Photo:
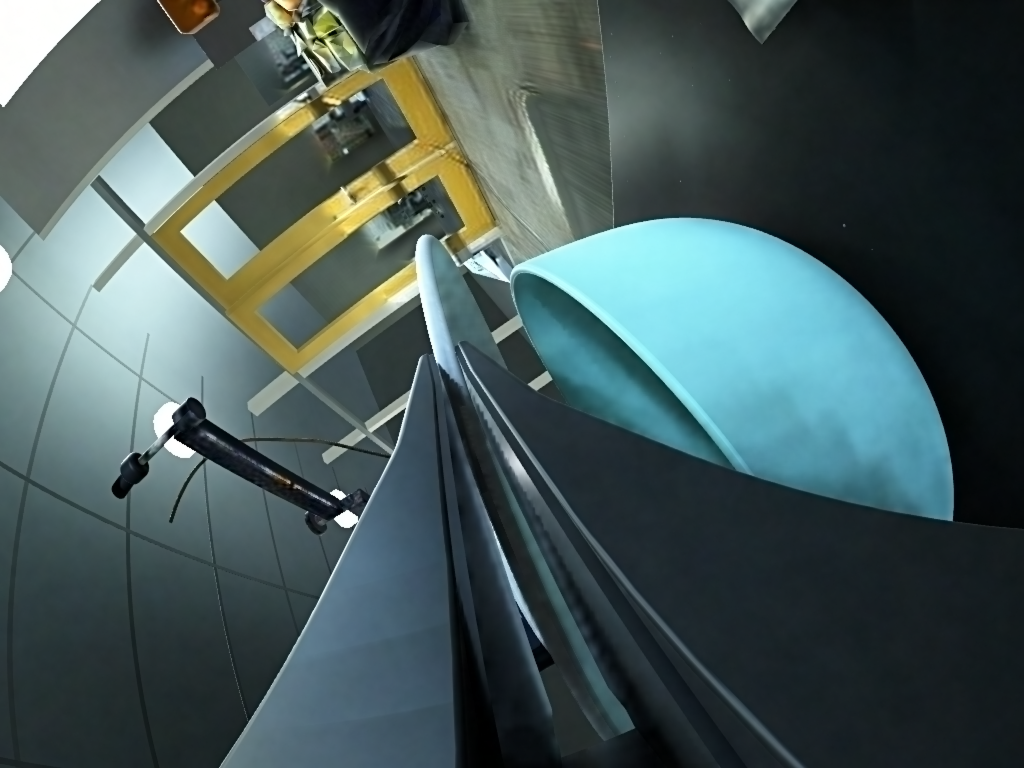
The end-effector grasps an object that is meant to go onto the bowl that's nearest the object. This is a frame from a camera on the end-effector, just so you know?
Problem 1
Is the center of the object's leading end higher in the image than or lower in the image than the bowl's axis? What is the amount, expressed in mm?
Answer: higher, 29.6 mm
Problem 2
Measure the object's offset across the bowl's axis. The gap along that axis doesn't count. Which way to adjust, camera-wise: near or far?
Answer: Near.
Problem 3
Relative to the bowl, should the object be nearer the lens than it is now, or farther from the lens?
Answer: Nearer
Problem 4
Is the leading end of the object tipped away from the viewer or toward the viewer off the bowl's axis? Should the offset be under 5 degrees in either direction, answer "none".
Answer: none
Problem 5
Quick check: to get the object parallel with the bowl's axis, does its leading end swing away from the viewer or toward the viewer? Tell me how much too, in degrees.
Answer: 0 degrees
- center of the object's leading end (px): (545, 487)
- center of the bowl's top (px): (665, 508)
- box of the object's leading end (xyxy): [428, 233, 639, 750]
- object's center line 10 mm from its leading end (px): (519, 497)
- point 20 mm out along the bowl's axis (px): (613, 545)
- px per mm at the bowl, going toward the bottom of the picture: 3.1
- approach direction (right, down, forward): [0.82, -0.57, 0.02]
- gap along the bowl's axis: 28.1 mm
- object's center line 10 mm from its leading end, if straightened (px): (522, 503)
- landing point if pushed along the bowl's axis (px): (608, 442)
